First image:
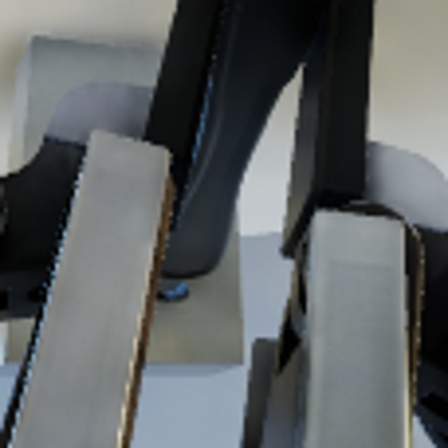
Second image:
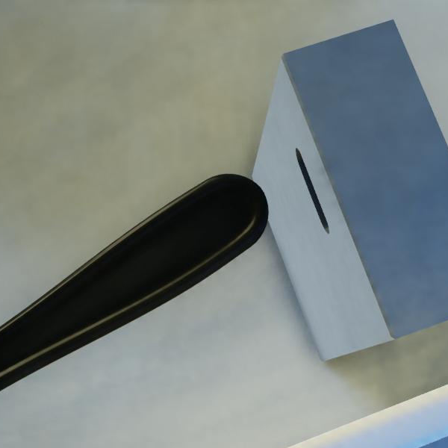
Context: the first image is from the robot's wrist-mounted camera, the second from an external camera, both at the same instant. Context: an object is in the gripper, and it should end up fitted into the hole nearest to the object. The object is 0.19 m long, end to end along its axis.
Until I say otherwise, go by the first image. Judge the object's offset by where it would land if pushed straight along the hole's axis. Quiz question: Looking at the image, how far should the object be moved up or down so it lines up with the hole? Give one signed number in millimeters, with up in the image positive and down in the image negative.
-1.9 mm
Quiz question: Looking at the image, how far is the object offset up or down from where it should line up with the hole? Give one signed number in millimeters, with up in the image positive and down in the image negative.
+1.9 mm
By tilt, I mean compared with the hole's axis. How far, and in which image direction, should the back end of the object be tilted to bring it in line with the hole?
14° to the right
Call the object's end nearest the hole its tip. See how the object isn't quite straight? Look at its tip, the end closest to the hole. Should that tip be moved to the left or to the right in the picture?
Left
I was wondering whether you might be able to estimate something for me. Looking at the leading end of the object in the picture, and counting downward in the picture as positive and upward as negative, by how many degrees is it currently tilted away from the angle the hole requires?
+5°
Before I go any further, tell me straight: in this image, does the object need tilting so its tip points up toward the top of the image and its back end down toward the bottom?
Yes
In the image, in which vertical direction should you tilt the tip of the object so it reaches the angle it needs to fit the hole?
Up
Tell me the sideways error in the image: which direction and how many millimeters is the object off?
Right, 4.3 mm
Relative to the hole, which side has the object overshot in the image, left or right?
Right
